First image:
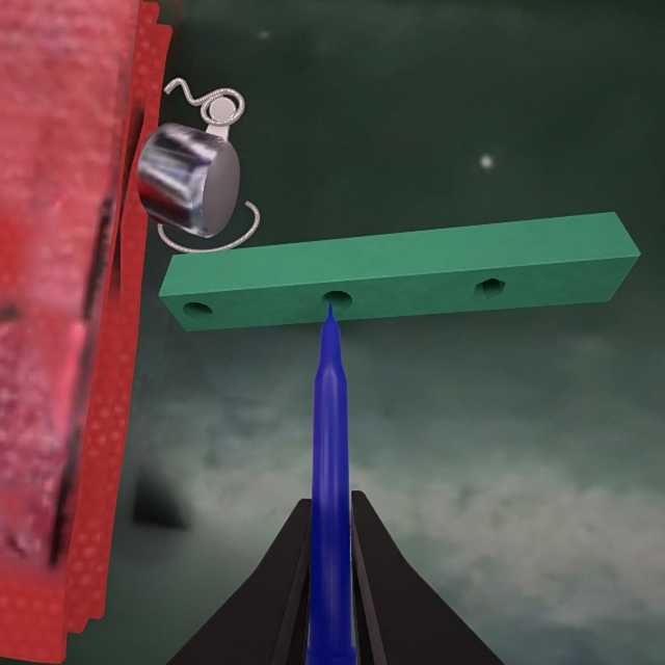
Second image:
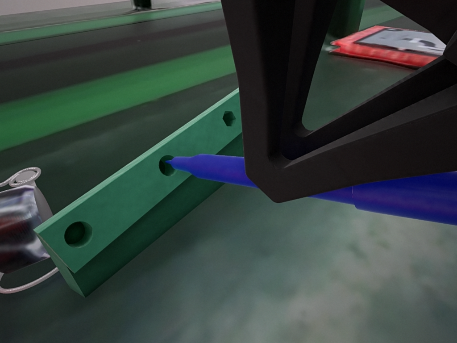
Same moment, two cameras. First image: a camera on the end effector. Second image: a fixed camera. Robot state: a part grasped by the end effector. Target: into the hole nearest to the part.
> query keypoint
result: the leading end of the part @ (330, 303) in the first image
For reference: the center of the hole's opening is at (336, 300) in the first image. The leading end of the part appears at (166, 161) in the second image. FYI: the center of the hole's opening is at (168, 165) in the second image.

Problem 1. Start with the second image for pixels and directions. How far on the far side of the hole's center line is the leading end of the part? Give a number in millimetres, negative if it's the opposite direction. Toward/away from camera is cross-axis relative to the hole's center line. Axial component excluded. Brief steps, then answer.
The second image: leading end at (166, 161), hole at (168, 165)
The first image: leading end at (330, 303), hole at (336, 300)
Let g be the gap along the axis, d the offset away from the second image's camera, and s the offset downward in the second image
s ≈ -2.2 mm
In the second image it looks -0.8 mm out along the axis: 0.46 g + 0.89 d + 0.01 s = -0.8
In the first image it looks 1.0 mm out along the axis: 0.77 g + 0.15 d + 0.62 s = 1.0
Solving: g = 3.6 mm, d = -2.7 mm
Answer: -2.7
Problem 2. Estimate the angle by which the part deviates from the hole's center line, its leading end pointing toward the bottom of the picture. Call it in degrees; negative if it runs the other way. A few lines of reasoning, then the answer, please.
Leading end at (166, 161)
50 mm back along its center line: (241, 171)
If it were straight, that would be at (229, 145)
The difference has a component of 27.8 px toward the bottom of the picture
At about 2.77 px/mm, that's 27.8 / 2.77 = 10.0 mm
Its back end leans asin(10.0 / 50) = 12° that way, so its leading end points toward the top of the picture
Answer: -12
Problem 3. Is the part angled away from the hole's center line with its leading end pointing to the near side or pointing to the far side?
Near side
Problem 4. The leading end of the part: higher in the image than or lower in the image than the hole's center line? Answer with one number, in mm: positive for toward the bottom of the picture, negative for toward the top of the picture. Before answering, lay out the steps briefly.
Leading end at (166, 161), hole at (168, 165)
Gap along the axis ≈ 3.6 mm
Pushed straight in, it lands at (162, 162)
Its miss has a component of 4.4 px toward the top of the picture
Scale that way ≈ 2.0 px/mm
Offset = 4.4 / 2.0 = 2.2 mm
Answer: -2.2
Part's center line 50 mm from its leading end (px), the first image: (330, 461)
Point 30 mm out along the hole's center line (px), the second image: (201, 158)
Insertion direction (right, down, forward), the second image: [-0.62, 0.09, 0.78]
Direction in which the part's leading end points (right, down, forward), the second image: [-0.71, -0.09, 0.70]
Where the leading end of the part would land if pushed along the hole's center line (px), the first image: (330, 295)
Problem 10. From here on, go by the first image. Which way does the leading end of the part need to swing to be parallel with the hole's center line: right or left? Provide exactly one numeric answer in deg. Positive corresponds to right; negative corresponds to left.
1
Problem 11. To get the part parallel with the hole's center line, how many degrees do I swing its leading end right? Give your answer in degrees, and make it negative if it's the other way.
1
